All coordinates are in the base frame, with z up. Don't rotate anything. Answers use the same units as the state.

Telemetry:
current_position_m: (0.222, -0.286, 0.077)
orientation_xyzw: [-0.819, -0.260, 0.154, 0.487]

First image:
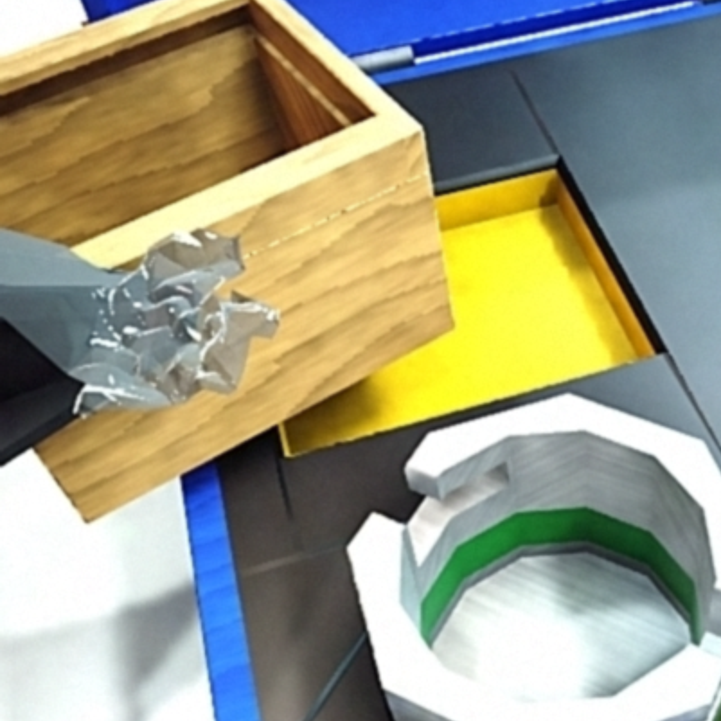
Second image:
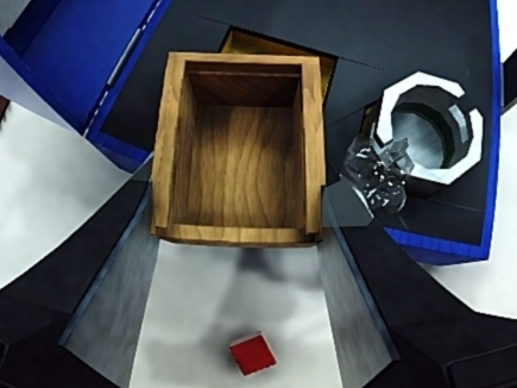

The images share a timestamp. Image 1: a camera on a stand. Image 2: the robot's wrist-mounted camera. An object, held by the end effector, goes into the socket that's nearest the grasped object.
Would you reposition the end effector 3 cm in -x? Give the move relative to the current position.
(-0.030, 0.000, 0.000)
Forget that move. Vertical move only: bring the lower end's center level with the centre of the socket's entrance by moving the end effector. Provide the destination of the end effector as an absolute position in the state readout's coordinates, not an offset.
(0.222, -0.286, 0.069)
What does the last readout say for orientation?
[-0.819, -0.260, 0.154, 0.487]
